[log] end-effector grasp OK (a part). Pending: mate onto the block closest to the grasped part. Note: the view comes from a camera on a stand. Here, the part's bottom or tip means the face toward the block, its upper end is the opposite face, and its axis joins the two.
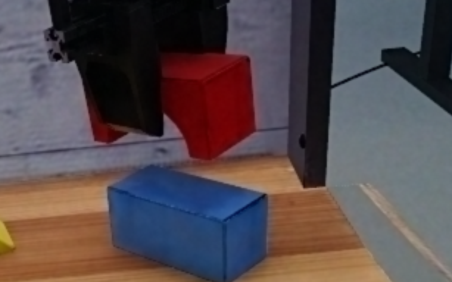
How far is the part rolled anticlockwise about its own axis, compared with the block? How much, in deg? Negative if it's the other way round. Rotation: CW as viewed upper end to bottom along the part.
0
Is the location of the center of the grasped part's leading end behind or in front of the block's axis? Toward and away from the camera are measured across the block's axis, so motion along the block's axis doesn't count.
behind
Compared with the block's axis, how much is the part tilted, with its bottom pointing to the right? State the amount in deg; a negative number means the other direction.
5
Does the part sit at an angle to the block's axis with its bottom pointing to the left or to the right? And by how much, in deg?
right, 5°
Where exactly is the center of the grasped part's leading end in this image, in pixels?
(172, 136)
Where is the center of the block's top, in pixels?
(184, 189)
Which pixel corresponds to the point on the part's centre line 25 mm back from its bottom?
(162, 74)
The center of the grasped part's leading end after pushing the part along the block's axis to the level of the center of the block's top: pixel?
(174, 181)
